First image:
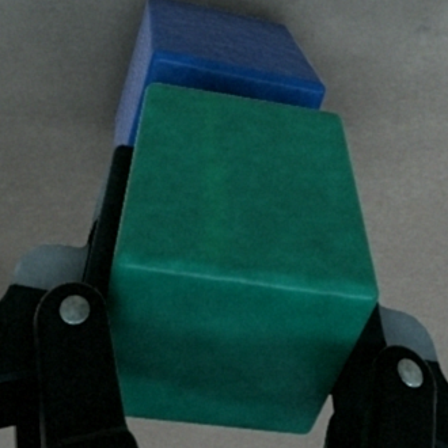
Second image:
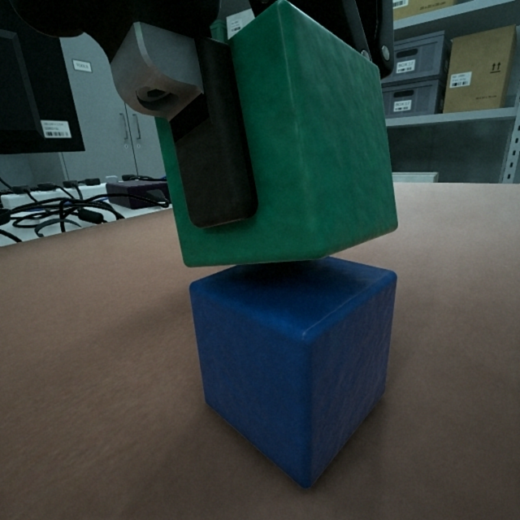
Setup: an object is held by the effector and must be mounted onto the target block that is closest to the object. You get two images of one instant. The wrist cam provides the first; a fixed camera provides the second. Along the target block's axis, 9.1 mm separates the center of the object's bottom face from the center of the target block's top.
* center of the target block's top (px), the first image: [220, 149]
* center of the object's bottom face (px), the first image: [226, 166]
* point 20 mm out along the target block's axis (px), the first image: [230, 192]
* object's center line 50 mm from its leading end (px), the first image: [223, 357]
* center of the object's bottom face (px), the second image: [293, 249]
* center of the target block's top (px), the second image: [292, 275]
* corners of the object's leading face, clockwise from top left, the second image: [182, 269], [279, 244], [400, 230], [322, 260]
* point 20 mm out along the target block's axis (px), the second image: [291, 215]
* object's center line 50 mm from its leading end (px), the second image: [266, 83]
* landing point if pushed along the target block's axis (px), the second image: [293, 276]
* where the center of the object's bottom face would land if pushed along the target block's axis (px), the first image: [222, 147]
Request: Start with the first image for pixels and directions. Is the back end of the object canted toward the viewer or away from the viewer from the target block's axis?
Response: away
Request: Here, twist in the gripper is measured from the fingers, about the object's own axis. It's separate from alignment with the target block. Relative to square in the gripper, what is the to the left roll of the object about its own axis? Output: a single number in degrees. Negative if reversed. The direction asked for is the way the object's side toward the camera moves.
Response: 6
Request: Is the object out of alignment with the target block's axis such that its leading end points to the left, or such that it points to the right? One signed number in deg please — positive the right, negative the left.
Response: 11
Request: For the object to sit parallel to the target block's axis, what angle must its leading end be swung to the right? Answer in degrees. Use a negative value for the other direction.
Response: -11
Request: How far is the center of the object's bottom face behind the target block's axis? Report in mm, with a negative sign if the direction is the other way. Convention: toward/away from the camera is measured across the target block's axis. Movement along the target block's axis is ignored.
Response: -0.3
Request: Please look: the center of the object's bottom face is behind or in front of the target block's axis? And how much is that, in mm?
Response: in front, 0.3 mm
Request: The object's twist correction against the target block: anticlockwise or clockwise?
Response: The twist correction is clockwise.
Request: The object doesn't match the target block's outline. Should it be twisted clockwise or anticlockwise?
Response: clockwise
